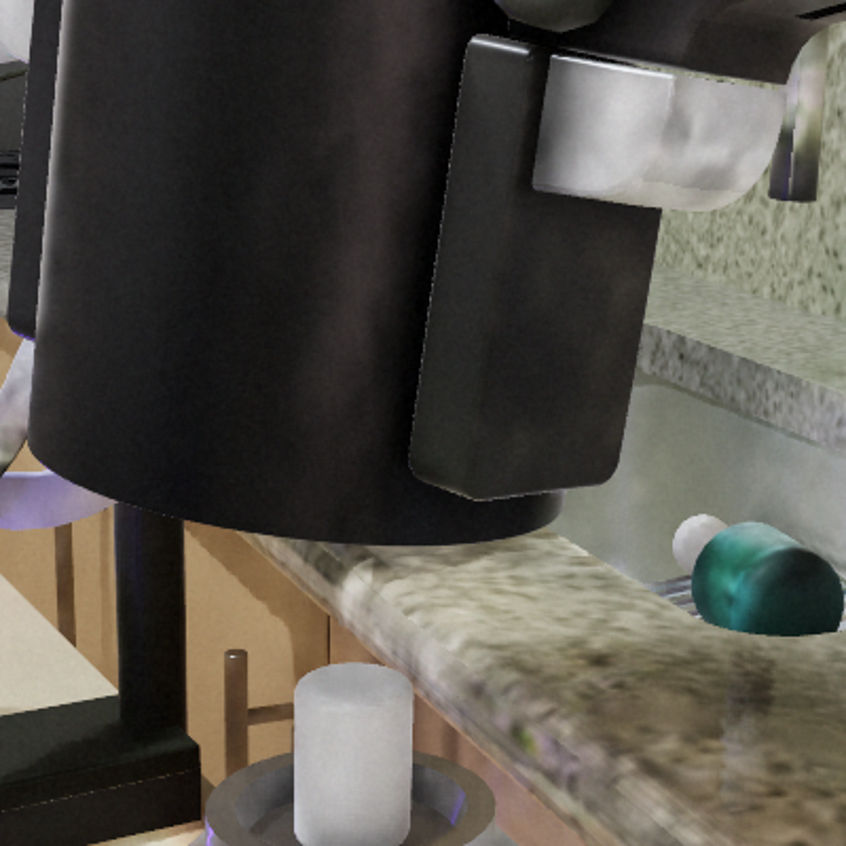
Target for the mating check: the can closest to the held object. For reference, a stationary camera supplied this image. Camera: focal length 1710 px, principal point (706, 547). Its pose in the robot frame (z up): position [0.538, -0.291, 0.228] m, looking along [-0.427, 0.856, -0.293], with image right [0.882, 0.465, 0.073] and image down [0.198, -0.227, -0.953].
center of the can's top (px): (354, 679)
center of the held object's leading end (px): (305, 467)
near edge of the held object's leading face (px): (300, 541)
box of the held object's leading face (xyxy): [27, 402, 562, 548]
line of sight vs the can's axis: 68°
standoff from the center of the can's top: 22 mm
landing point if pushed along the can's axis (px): (304, 676)

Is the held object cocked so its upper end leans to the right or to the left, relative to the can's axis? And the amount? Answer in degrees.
right, 7°

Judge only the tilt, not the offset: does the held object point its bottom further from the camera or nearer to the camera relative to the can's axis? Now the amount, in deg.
nearer, 1°

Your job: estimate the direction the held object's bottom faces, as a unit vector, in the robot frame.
[-0.08, -0.08, -0.99]

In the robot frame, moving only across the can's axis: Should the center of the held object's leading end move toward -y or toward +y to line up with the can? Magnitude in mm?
+y, 2 mm

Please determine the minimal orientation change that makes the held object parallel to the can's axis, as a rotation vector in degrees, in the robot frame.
[5, -5, 0]

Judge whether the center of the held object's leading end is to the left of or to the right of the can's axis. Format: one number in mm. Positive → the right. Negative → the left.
-5

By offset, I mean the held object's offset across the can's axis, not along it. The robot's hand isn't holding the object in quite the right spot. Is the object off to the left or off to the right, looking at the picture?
It's off to the left.

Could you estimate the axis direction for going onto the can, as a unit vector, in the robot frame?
[0.00, 0.00, -1.00]
